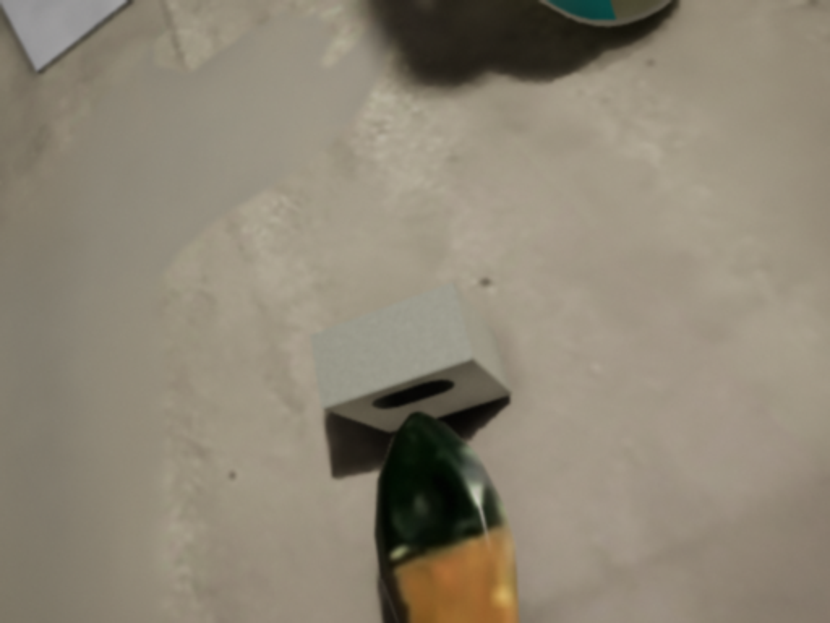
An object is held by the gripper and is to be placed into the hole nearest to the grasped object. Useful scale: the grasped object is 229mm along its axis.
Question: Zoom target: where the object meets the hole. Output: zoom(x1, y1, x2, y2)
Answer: zoom(240, 333, 530, 623)
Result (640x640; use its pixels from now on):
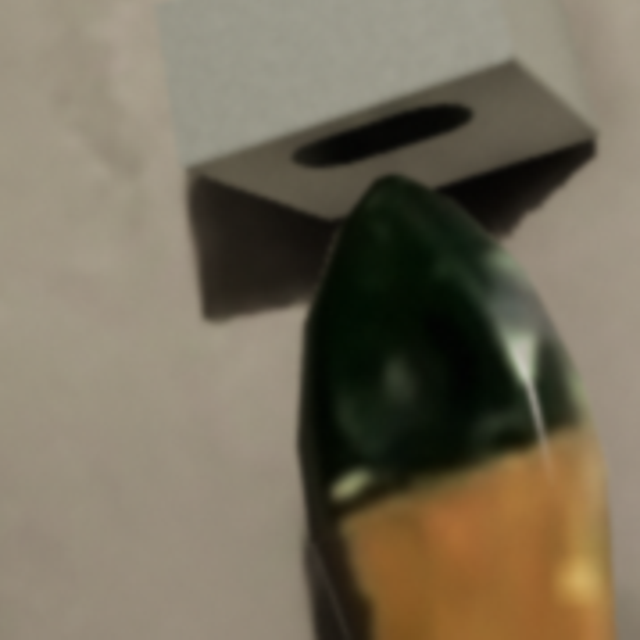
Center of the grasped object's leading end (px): (388, 179)
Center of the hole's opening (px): (382, 137)
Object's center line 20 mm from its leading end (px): (420, 331)
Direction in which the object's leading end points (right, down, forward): [-0.20, -0.89, 0.42]
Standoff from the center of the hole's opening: 6.6 mm
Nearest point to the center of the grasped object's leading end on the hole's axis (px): (392, 183)
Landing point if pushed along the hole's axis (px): (378, 132)
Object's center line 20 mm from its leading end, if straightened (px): (421, 331)
